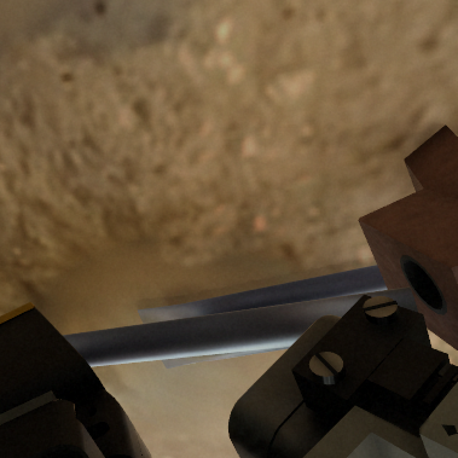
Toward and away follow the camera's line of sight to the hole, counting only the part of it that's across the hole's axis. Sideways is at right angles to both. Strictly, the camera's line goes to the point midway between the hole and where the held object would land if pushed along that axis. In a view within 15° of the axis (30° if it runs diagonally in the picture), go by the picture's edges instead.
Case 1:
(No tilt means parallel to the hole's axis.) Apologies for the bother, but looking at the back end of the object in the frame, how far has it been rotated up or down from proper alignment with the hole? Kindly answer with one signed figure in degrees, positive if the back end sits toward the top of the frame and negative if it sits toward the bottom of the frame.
+17°
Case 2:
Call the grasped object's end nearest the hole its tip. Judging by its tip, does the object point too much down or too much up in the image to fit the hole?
down
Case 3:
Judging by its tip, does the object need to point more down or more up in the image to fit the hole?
up
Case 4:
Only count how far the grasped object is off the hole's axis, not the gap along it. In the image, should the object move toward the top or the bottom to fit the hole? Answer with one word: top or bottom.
top
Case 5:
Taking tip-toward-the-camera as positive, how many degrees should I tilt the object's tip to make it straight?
-16 degrees
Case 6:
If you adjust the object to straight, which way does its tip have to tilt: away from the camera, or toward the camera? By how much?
Away from the camera, 16 degrees
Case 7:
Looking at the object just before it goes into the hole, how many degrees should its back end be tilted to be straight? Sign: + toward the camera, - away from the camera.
+16°
